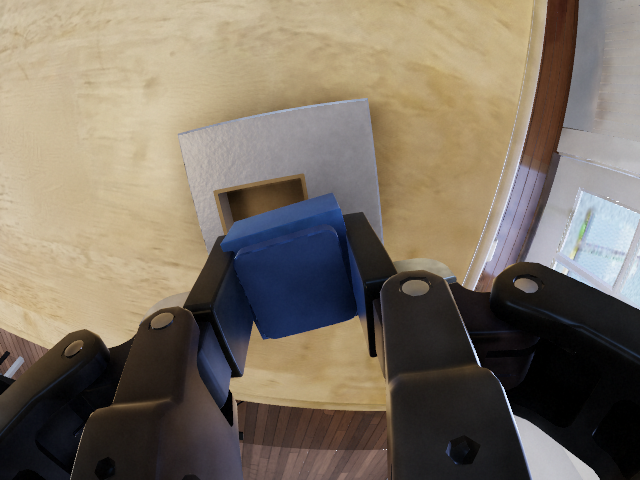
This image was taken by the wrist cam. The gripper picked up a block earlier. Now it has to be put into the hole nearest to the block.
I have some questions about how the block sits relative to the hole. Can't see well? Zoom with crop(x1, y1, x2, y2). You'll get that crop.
crop(120, 80, 390, 350)
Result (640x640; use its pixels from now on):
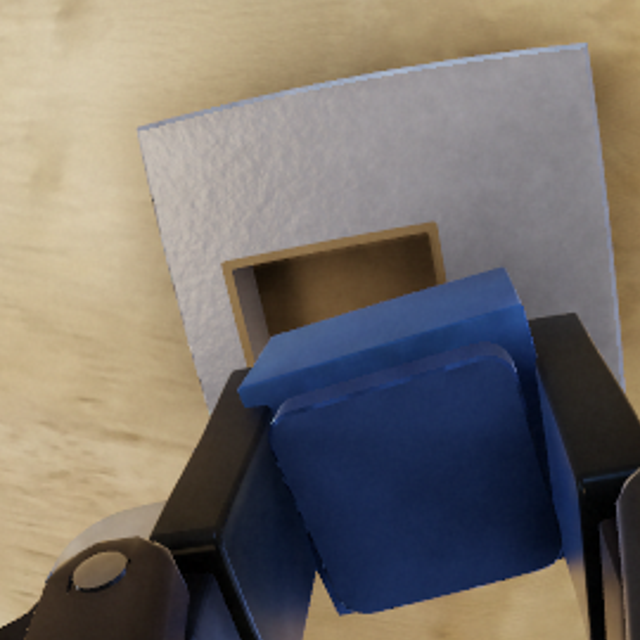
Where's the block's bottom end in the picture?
(421, 410)
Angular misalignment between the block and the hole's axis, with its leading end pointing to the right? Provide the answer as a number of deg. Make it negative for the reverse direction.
1.3
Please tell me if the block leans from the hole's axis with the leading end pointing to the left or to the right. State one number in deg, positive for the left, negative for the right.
-1.3
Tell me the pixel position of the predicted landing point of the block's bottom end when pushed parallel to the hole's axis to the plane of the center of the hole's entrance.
(419, 343)
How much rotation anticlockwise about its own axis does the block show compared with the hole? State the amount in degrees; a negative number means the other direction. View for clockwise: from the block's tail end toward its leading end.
7.2
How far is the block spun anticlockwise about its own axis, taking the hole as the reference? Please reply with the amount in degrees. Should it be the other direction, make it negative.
7.2
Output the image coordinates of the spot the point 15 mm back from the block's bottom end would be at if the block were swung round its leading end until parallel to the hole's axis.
(423, 462)
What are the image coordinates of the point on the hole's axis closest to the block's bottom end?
(331, 413)
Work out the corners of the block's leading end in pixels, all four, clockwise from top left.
(270, 336), (504, 265), (562, 478), (351, 536)
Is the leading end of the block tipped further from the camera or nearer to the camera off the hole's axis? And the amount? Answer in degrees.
0.9 deg further
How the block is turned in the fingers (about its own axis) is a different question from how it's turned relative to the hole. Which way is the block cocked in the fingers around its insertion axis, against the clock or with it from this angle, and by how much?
Against the clock, 6.9°
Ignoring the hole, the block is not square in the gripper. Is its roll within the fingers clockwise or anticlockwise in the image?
Anticlockwise
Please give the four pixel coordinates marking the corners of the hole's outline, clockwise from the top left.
(231, 269), (428, 231), (460, 417), (278, 447)
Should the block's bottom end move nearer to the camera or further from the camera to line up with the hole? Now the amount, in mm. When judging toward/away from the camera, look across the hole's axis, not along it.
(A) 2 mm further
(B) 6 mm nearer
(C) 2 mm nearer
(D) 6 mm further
A
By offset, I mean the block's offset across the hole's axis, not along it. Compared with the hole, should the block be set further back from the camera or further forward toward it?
Further back
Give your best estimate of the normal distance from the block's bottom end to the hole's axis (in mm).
12
